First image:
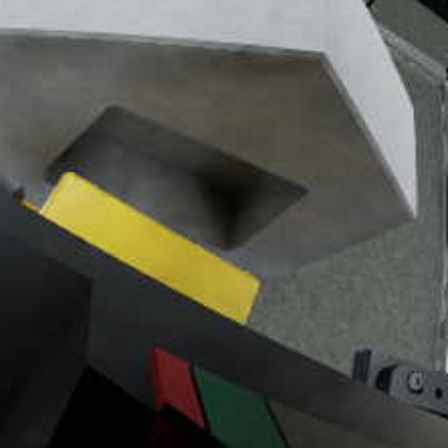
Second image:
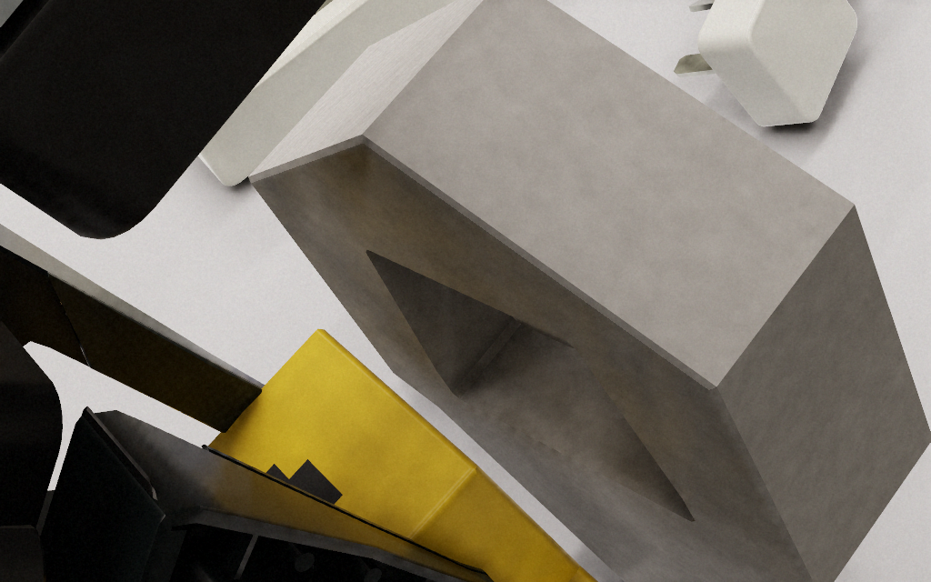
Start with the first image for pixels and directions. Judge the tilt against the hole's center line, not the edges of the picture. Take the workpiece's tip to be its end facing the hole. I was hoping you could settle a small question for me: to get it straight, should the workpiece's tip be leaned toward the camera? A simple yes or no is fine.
No

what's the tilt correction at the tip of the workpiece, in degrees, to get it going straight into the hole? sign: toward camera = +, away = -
-3°

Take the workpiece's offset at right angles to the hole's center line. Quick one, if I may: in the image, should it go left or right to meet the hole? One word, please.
right

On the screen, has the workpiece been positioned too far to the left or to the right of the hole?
It has been positioned too far to the left.

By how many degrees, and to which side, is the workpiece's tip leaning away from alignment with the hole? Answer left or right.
11 degrees, right

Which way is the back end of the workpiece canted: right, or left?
It's canted left.

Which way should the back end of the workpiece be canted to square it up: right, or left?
It should be canted right.

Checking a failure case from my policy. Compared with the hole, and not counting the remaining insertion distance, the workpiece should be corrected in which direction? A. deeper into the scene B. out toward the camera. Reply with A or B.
B
